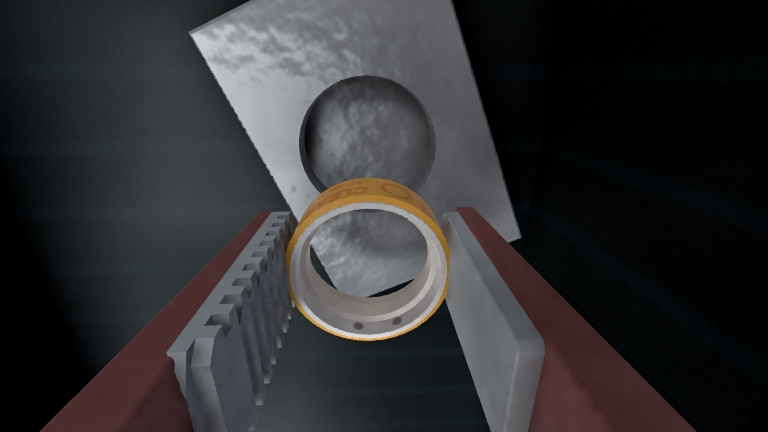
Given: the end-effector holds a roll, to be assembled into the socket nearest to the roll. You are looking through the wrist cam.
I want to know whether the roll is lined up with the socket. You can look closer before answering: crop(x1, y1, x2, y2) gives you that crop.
crop(170, 12, 590, 432)
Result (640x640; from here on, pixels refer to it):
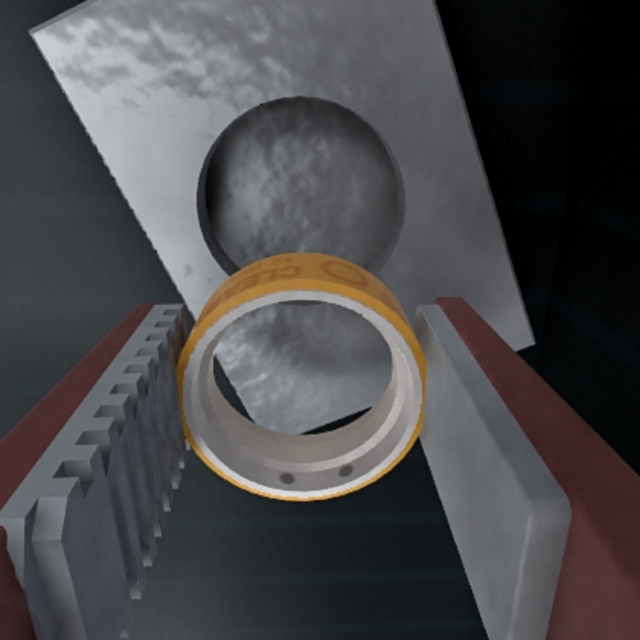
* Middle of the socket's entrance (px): (302, 209)
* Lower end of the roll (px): (303, 356)
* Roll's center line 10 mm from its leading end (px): (303, 389)
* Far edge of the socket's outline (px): (302, 305)
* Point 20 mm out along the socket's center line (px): (302, 238)
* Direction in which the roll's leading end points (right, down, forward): [-0.04, -0.38, 0.93]
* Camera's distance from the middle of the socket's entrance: 9.0 cm
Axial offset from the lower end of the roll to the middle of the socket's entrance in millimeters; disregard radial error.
Hard to tell when looking along the axis: roughly 8 to 19 mm. A side view would help.
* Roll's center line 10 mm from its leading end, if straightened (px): (303, 389)
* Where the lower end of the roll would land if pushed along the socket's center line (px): (303, 316)
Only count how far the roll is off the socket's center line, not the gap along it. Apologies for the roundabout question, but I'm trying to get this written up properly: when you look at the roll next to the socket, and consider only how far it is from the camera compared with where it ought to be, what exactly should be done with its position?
Move it closer to the camera
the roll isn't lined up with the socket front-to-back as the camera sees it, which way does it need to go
forward, toward the camera
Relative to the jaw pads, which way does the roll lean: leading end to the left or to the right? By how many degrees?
0.0 degrees
